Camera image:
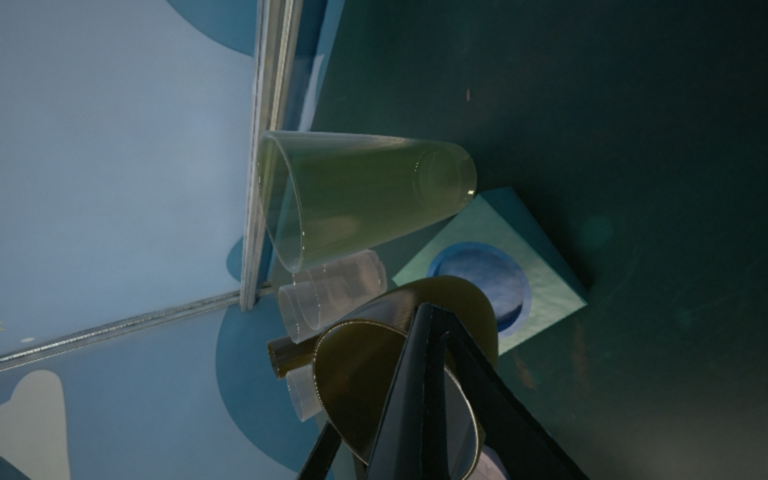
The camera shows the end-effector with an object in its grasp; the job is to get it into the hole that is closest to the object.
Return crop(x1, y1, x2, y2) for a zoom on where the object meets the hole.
crop(340, 200, 580, 440)
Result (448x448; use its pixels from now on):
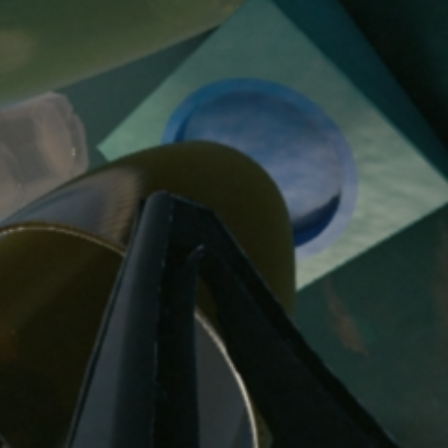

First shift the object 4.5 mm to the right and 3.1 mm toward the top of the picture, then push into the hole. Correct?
Yes. It's already straight, so go ahead.

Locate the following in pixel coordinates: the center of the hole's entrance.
(250, 173)

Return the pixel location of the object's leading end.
(211, 211)

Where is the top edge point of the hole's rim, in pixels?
(257, 92)

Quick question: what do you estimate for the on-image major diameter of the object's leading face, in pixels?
161 px

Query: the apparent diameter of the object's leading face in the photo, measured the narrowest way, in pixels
129 px

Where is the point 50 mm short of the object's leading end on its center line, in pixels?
(143, 302)

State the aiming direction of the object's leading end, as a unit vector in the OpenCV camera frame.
[0.51, -0.26, 0.82]

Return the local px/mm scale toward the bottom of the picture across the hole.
2.7

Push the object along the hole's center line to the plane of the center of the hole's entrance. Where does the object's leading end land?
(236, 178)

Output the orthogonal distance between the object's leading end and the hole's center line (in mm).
5.5 mm
